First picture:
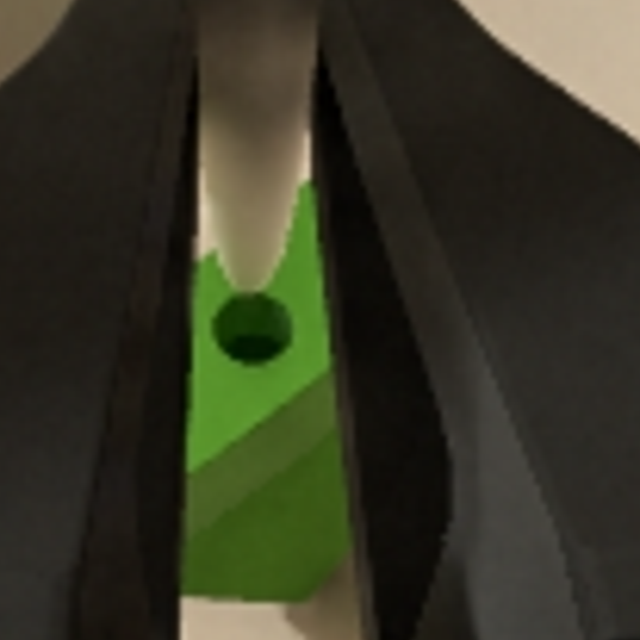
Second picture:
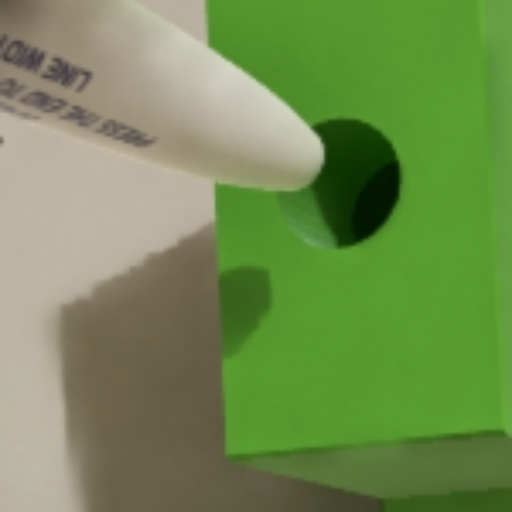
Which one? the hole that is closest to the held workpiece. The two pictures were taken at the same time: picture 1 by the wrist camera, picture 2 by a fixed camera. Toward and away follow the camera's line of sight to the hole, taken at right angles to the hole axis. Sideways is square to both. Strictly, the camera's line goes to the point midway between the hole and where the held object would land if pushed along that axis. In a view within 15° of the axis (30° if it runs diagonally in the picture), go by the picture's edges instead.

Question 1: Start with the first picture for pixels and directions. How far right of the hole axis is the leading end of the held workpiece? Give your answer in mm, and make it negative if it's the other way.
-0.4
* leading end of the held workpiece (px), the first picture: (248, 276)
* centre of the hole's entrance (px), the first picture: (252, 328)
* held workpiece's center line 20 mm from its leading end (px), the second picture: (167, 100)
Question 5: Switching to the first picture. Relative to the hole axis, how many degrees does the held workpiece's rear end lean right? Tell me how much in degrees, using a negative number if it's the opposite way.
1
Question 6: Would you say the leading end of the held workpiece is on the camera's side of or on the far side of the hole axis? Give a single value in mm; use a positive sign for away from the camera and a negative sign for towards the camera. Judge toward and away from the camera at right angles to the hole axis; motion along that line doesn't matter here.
1.8
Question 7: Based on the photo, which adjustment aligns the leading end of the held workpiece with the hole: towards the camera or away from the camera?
towards
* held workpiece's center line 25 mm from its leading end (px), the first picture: (250, 194)
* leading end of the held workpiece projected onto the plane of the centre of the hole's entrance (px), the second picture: (360, 191)
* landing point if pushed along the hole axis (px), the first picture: (249, 314)
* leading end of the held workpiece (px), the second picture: (295, 159)
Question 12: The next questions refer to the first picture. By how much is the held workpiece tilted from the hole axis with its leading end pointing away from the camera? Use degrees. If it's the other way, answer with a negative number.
3
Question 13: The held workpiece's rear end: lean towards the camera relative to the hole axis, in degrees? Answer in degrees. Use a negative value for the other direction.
3
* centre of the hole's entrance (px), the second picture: (338, 183)
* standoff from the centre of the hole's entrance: 13.0 mm
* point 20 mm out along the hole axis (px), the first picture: (251, 268)
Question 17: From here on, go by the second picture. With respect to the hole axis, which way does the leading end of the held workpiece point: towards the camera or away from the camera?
towards
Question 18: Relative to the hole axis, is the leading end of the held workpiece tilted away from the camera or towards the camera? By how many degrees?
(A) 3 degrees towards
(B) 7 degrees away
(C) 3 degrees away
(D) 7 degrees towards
A
